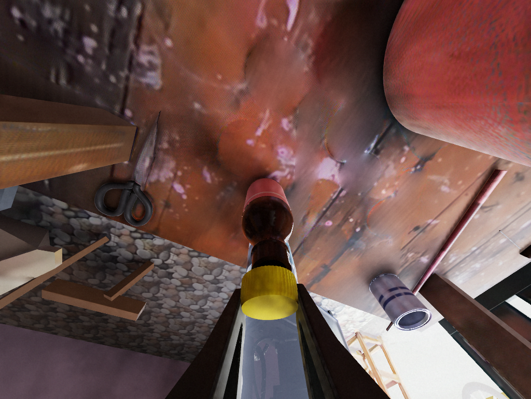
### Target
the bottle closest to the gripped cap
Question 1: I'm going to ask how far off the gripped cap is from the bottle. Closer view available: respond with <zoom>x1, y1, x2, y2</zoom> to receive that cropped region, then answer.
<zoom>220, 230, 320, 330</zoom>
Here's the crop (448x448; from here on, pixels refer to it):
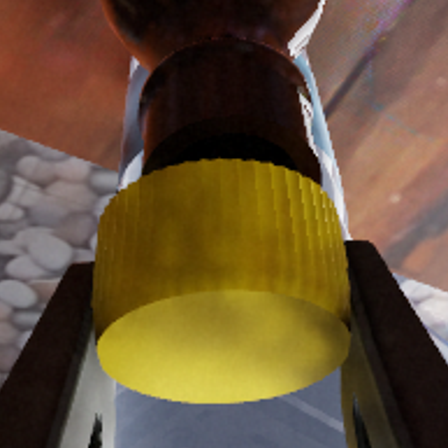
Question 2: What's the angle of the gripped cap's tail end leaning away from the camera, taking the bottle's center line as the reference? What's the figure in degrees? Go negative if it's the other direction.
11
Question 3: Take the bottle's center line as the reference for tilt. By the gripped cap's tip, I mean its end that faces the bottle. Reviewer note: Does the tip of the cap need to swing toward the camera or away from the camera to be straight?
The tip needs to swing 11° away from the camera.
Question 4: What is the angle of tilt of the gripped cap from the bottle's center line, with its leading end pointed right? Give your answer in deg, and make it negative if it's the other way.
1
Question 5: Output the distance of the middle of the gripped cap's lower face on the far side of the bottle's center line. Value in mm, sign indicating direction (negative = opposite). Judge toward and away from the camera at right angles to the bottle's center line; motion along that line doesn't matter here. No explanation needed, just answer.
0.5
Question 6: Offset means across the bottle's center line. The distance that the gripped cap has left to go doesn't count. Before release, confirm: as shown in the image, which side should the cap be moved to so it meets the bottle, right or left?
Right
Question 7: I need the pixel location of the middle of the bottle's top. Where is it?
(231, 186)
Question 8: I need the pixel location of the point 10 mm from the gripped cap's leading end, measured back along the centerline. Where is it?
(222, 313)
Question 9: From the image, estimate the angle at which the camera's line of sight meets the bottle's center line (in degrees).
48°
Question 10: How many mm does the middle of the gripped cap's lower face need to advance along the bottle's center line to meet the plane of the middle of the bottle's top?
6.2 mm
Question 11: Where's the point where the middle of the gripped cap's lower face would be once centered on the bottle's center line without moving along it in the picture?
(234, 225)
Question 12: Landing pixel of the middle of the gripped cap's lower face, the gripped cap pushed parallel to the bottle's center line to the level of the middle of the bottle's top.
(216, 190)
